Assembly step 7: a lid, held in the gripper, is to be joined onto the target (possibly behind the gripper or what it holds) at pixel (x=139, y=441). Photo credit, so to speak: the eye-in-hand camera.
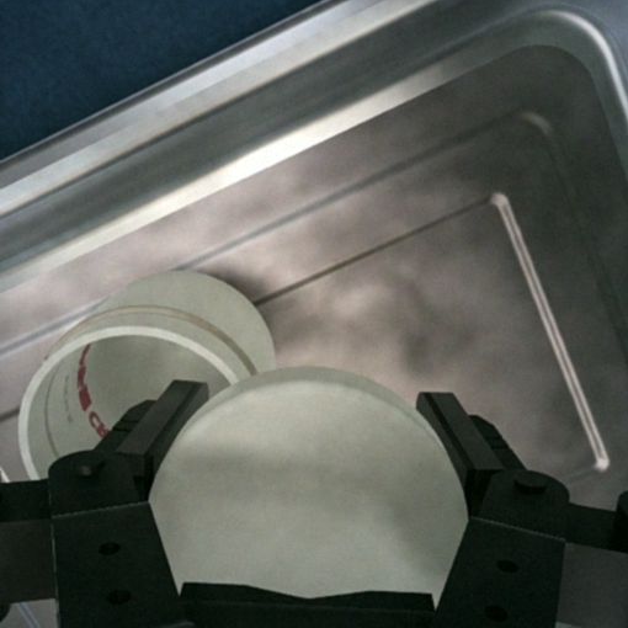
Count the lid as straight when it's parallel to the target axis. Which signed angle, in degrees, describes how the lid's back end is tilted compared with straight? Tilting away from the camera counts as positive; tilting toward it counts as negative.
-6°

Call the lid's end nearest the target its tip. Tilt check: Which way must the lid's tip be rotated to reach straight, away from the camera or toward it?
The tip must be rotated 6° toward the camera.

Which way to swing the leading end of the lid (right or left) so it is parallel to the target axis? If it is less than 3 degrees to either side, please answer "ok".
ok

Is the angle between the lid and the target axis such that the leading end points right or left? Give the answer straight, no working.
right
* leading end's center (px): [307, 511]
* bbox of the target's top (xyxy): [17, 326, 260, 548]
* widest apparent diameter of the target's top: 246 px
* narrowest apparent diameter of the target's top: 219 px
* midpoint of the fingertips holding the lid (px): [310, 432]
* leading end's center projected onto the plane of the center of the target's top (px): [308, 484]
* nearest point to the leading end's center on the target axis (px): [126, 466]
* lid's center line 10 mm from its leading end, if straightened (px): [307, 544]
